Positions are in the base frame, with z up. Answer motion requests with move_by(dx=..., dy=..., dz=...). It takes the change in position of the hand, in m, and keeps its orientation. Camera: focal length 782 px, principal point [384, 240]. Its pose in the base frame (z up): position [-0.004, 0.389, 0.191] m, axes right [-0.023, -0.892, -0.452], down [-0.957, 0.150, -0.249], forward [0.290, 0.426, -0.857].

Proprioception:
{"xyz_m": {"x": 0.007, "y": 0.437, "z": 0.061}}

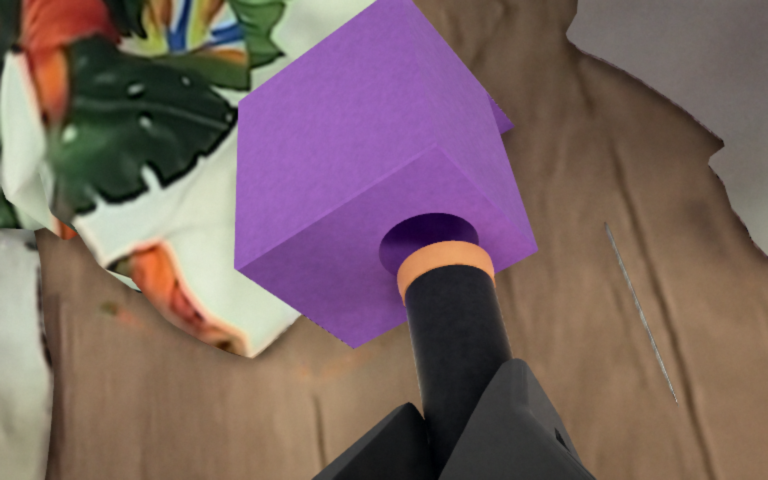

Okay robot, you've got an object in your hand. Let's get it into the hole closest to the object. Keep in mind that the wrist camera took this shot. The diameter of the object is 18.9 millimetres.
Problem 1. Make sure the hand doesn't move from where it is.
move_by(dx=0.000, dy=0.000, dz=0.000)
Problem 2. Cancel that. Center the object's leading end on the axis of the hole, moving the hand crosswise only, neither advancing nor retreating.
move_by(dx=0.002, dy=0.001, dz=0.006)
